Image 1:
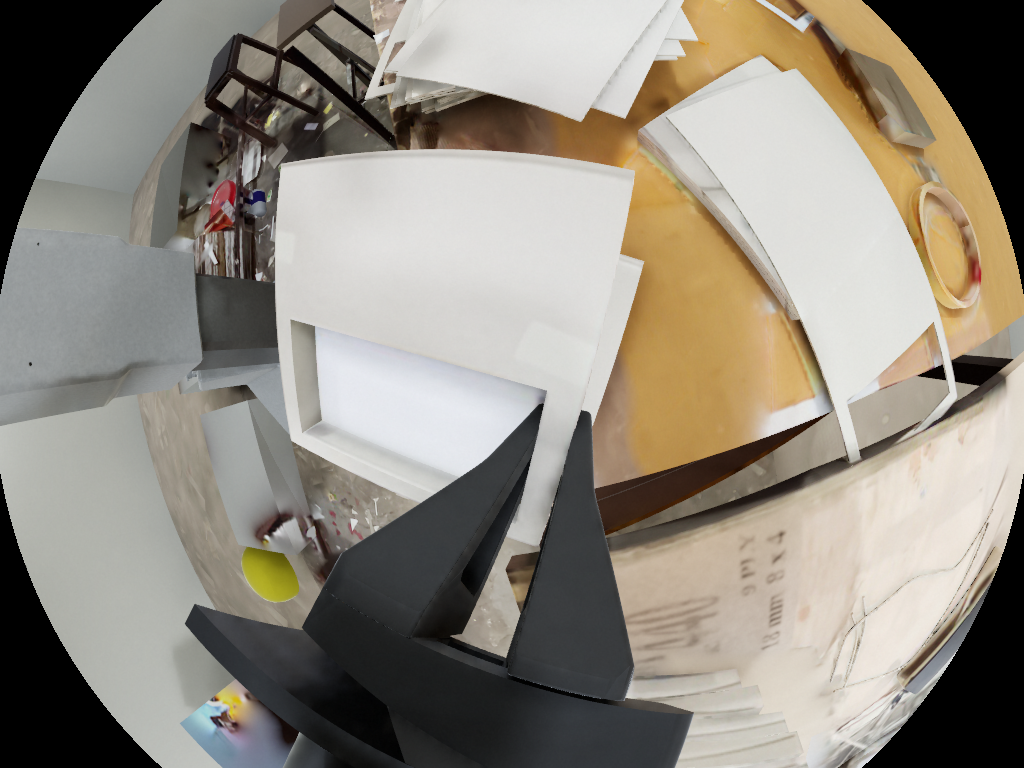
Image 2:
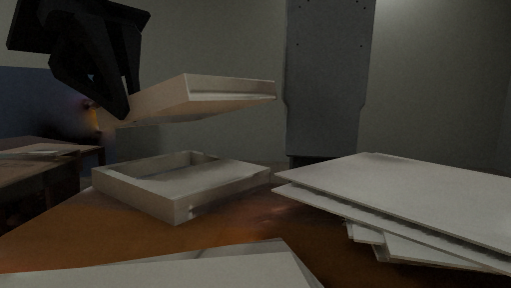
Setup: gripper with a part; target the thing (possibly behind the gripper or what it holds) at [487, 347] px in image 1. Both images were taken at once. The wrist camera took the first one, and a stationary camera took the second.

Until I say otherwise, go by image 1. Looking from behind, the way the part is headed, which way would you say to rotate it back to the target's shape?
Clockwise.

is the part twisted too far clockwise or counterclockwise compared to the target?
counterclockwise

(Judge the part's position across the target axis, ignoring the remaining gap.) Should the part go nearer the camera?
Yes

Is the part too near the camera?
No

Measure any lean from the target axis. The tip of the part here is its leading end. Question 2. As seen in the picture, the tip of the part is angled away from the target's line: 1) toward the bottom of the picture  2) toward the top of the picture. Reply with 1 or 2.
2

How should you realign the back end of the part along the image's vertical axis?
Tilt it up

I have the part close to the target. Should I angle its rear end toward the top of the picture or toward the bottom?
Top

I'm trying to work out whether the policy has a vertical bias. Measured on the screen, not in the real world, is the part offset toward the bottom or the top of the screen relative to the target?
Top

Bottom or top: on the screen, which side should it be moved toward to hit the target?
bottom

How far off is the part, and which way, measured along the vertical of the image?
5.3 mm toward the top

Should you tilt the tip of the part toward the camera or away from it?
away

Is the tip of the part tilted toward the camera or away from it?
toward

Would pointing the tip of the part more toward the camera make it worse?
Yes
